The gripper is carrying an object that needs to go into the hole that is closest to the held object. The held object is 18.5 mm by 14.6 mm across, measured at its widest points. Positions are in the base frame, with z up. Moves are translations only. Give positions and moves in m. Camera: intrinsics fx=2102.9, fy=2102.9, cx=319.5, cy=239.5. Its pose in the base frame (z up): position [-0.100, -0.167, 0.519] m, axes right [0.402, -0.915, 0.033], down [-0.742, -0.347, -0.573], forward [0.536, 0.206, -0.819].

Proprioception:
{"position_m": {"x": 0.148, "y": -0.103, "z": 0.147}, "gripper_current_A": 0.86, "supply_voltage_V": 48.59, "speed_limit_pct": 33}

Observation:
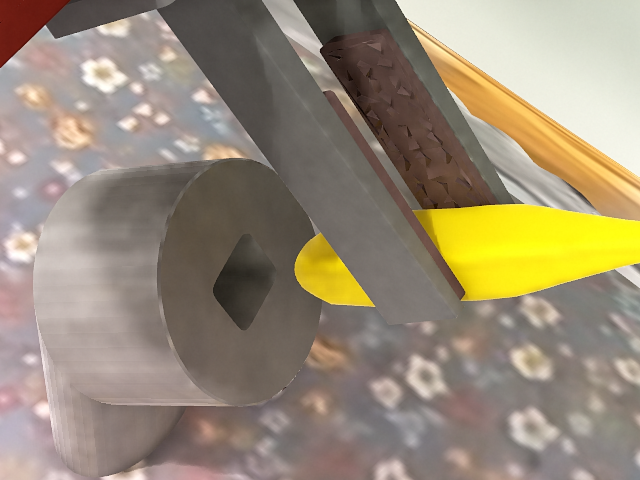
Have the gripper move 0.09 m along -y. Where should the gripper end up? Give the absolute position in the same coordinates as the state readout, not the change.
{"x": 0.148, "y": -0.193, "z": 0.147}
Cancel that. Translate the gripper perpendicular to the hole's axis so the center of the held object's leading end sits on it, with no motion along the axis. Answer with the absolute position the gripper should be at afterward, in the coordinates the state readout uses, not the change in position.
{"x": 0.148, "y": -0.106, "z": 0.143}
